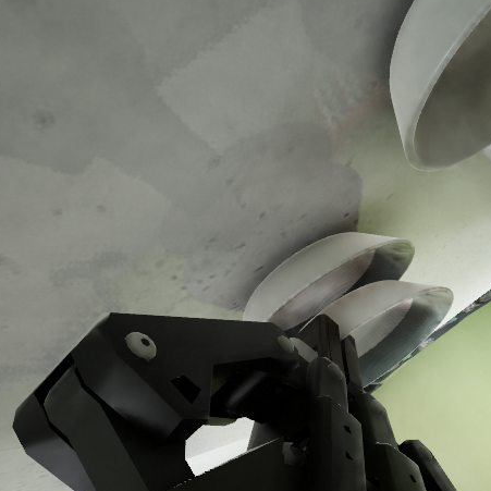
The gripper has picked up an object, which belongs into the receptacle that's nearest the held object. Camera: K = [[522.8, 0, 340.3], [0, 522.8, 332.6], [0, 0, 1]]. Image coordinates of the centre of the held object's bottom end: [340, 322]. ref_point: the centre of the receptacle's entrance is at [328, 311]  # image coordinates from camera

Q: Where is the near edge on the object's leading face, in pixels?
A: [326, 302]
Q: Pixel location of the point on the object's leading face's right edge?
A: [395, 283]
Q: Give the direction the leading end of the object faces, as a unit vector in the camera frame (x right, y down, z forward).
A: [-0.55, -0.78, 0.30]
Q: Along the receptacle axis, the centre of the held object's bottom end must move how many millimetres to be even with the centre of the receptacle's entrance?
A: 6 mm
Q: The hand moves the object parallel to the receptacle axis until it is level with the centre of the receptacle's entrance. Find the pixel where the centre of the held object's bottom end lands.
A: [332, 311]
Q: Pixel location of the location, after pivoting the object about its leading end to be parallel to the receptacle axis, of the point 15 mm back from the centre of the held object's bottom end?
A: [360, 351]
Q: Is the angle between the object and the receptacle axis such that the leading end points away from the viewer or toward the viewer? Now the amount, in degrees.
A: 6° away
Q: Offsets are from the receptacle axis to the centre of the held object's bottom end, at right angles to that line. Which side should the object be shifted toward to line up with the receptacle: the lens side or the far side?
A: the lens side
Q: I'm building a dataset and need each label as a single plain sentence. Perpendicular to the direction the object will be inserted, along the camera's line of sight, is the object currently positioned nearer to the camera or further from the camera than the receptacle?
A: It is positioned further from the camera.
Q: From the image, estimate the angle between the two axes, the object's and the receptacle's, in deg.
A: 6
